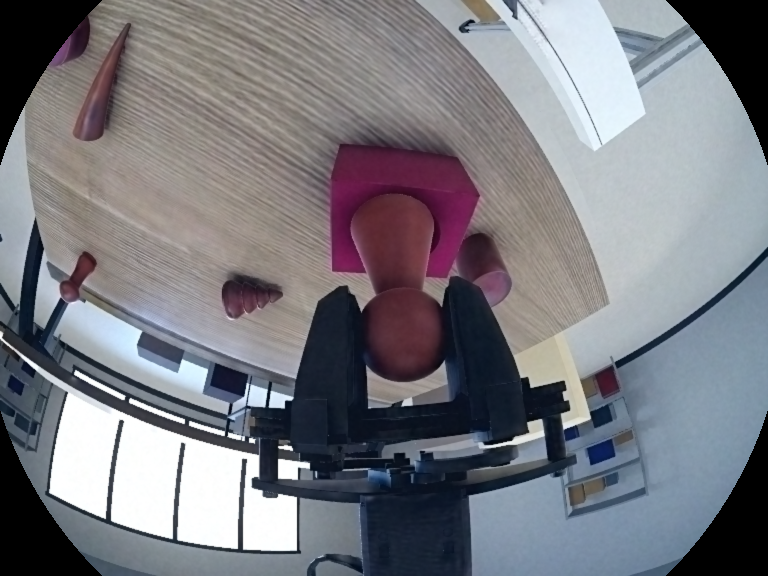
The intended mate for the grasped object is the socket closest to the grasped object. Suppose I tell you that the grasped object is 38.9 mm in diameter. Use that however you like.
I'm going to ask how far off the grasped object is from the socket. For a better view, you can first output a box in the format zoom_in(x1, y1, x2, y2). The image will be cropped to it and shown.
zoom_in(160, 70, 530, 440)
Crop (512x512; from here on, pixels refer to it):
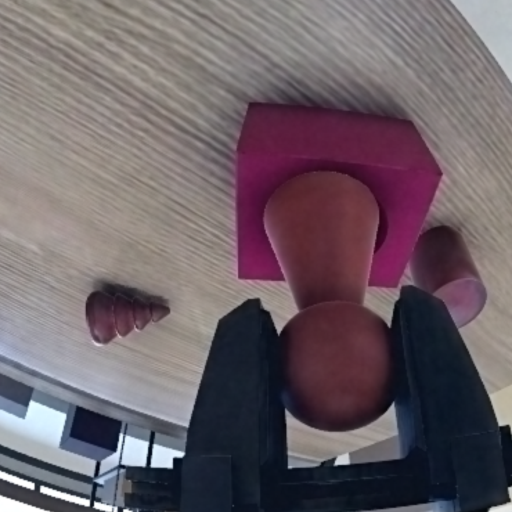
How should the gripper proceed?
Shift the grasped object 3.2 mm right and 8.3 mm farther from the camera. Then push it straight in.
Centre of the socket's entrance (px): (332,231)
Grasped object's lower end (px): (321,218)
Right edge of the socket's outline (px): (388,226)
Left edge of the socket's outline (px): (275,237)
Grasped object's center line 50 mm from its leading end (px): (333,344)
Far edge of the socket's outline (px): (335,270)
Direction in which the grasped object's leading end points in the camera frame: [-0.04, -0.78, 0.63]
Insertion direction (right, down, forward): [-0.03, -0.77, 0.64]
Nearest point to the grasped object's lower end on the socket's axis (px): (332,235)
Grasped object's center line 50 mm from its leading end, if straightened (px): (332,342)
